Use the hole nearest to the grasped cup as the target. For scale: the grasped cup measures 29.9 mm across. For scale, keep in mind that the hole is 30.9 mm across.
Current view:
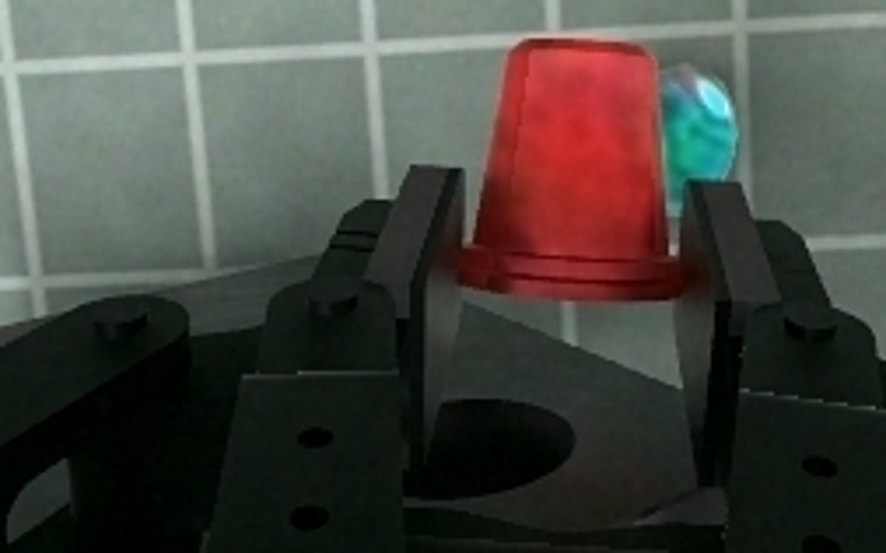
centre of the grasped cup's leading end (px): (568, 286)
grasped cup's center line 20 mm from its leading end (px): (577, 132)
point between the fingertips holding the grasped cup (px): (569, 262)
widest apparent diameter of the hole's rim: 233 px
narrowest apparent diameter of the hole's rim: 99 px
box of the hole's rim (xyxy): [343, 398, 576, 499]
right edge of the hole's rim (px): (576, 436)
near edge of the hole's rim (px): (458, 499)
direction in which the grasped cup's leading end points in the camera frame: [-0.06, 1.00, -0.02]
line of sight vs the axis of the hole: 66 degrees
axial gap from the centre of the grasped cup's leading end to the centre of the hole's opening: 21 mm
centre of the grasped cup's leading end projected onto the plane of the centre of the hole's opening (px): (576, 440)
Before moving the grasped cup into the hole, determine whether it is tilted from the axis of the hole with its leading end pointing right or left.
left
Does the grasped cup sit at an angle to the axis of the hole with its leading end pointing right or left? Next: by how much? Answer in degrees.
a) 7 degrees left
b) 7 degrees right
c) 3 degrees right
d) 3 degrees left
a
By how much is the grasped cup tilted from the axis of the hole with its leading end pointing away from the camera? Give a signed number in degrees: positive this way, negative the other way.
-11
